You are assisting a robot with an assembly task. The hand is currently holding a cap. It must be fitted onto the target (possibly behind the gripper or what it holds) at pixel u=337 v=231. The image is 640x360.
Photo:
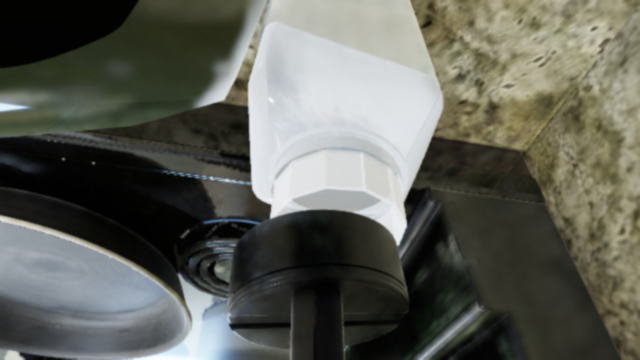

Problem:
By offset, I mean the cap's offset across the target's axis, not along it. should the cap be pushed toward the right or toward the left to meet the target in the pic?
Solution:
toward the right
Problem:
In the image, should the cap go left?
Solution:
No
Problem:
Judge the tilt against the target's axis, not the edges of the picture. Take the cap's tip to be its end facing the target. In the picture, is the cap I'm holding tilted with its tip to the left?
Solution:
Yes
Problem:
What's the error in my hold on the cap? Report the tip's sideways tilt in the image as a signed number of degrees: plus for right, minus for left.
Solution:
-5°
